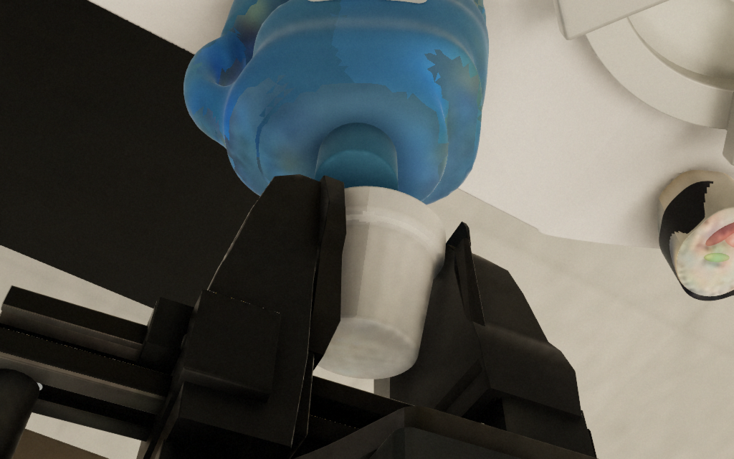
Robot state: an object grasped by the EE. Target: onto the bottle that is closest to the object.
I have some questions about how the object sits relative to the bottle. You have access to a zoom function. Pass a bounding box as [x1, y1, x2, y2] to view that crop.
[240, 90, 560, 410]
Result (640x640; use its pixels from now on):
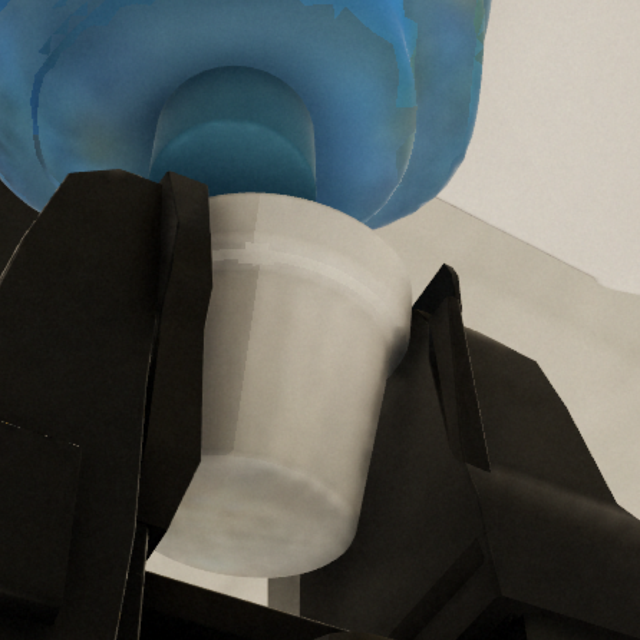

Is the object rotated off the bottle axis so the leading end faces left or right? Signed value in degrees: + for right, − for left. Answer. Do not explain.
+6

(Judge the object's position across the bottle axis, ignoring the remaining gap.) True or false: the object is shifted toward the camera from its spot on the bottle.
False

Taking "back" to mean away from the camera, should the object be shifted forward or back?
forward

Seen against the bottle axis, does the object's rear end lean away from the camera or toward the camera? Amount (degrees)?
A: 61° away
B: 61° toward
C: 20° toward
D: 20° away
D
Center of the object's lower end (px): (270, 284)
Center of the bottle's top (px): (231, 198)
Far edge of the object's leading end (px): (272, 366)
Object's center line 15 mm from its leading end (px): (249, 427)
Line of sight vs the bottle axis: 28°
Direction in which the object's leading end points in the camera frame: [0.12, -0.78, 0.62]
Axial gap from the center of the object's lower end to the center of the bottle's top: 7.7 mm
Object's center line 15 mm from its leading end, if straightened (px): (270, 382)
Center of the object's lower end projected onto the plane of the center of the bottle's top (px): (270, 240)
